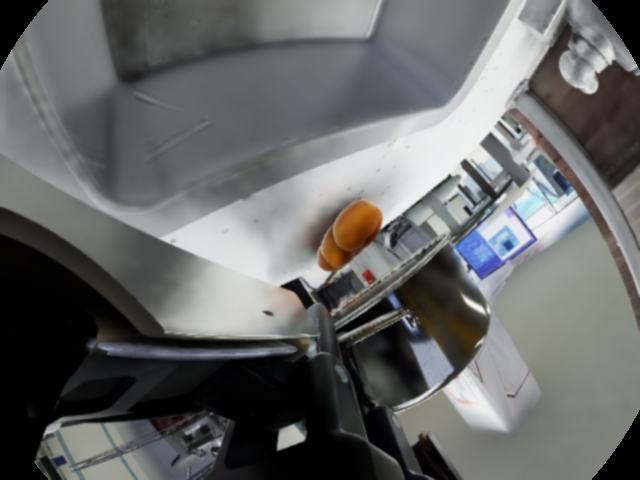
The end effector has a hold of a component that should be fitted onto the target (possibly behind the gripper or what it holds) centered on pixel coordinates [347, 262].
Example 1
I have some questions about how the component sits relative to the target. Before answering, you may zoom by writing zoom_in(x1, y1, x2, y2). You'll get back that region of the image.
zoom_in(230, 150, 510, 430)
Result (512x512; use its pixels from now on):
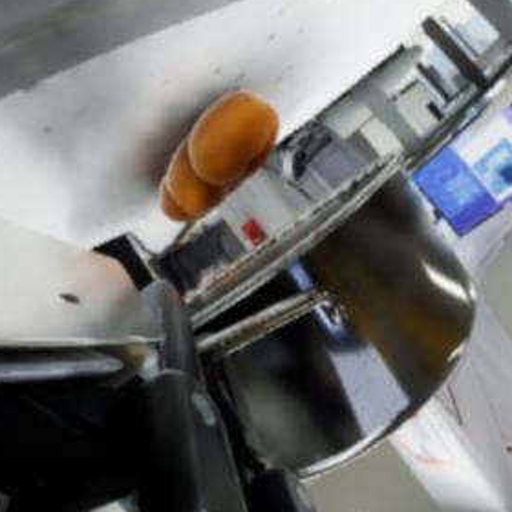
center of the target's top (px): [214, 205]
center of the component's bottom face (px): [253, 256]
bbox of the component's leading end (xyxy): [101, 145, 403, 364]
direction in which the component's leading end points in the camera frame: [-0.57, -0.80, 0.22]
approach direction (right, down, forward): [-0.58, -0.76, 0.28]
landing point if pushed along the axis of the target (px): [213, 204]
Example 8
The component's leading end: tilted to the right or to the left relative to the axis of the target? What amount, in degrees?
right, 2 degrees
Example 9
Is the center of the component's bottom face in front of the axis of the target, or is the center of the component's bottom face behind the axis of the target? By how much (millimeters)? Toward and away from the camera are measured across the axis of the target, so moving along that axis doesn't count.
Unclear from this view: probably between 17.0 mm in front and 2.0 mm behind. I'd look again from closer, or from another side.
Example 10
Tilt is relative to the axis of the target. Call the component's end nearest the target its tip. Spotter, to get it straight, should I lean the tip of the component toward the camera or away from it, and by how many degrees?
Away from the camera, 4°
